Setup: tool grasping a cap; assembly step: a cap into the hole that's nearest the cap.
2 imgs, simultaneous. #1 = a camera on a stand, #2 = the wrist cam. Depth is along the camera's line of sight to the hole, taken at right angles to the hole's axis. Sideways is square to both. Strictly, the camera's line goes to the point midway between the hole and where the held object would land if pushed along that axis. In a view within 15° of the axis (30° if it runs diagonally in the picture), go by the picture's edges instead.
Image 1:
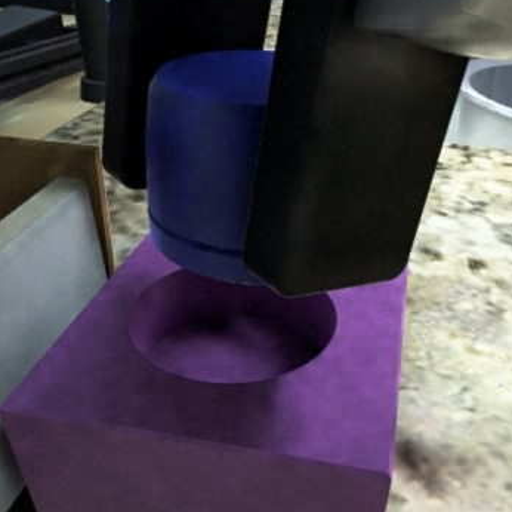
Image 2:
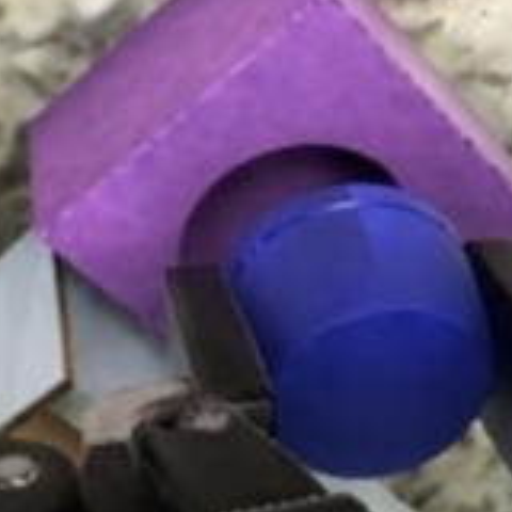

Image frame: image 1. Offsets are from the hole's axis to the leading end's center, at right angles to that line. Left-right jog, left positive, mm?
4.5 mm
